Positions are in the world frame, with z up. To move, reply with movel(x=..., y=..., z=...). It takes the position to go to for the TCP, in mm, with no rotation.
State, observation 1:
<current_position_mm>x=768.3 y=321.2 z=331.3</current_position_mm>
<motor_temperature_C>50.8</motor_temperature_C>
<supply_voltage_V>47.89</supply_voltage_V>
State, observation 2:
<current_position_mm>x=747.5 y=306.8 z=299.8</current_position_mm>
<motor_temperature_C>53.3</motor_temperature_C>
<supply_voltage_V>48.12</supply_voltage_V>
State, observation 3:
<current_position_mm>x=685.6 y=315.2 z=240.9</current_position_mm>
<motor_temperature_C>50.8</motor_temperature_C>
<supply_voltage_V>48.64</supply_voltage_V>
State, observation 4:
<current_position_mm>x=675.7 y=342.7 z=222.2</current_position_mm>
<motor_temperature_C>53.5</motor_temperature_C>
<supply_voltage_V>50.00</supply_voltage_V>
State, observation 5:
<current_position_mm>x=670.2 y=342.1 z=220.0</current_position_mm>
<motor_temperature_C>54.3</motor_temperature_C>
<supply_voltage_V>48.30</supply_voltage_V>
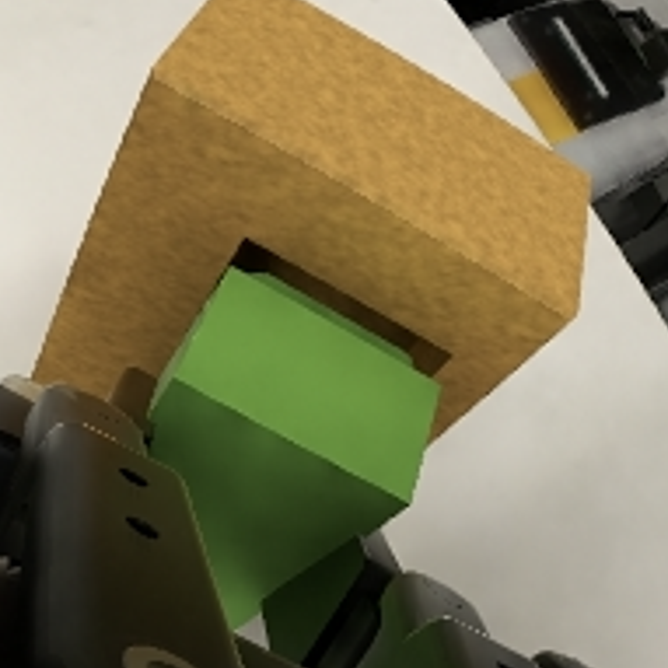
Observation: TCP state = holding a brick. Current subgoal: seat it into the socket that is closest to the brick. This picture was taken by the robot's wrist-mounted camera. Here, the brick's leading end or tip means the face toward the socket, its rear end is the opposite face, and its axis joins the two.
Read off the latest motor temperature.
54.3 C
